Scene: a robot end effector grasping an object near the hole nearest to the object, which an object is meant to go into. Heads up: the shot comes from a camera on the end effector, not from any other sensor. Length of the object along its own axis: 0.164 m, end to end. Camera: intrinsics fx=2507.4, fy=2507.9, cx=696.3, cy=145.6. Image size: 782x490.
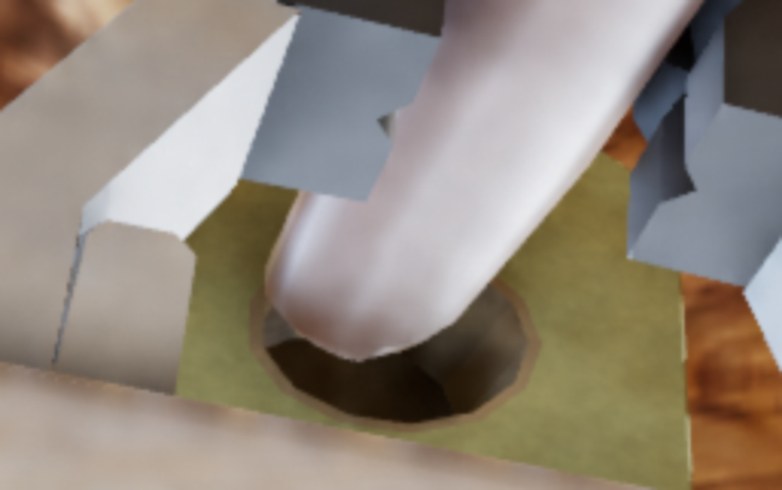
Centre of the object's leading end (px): (357, 301)
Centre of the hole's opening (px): (398, 334)
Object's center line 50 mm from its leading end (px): (514, 64)
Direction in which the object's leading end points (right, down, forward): [-0.32, 0.36, 0.87]
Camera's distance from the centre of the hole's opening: 21.5 cm
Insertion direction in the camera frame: [-0.35, 0.39, 0.85]
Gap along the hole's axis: 4.7 mm
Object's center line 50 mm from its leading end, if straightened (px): (532, 44)
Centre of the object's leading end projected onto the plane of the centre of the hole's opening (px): (344, 320)
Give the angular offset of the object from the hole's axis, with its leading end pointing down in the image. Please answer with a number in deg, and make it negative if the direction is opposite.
-2
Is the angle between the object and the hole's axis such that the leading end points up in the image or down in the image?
Up
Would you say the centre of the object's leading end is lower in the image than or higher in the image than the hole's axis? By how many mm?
Higher, 0.6 mm
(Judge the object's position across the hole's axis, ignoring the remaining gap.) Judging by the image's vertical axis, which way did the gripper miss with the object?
Up
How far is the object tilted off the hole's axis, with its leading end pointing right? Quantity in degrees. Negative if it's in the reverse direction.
+1
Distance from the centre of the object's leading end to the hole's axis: 4.8 mm
